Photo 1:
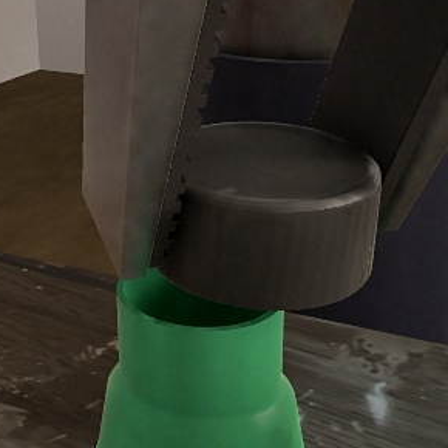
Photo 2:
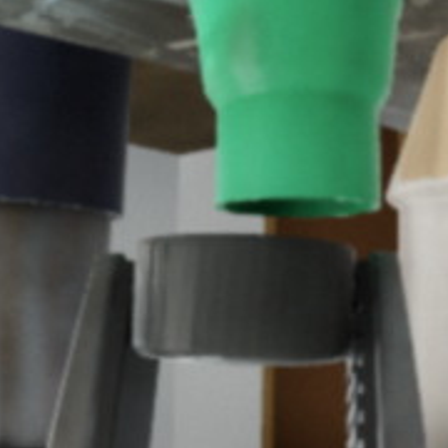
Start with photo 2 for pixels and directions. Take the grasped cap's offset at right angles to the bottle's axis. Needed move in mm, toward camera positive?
-3.0 mm
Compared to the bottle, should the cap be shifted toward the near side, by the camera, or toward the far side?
Toward the far side, 3.0 mm.
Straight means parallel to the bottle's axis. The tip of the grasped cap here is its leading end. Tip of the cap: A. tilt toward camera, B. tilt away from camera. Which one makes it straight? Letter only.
A
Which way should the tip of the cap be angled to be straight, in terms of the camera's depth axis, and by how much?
Toward the camera, 4.4°
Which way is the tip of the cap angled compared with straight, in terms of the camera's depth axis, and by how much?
Away from the camera, 4.4°
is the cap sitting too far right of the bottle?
no
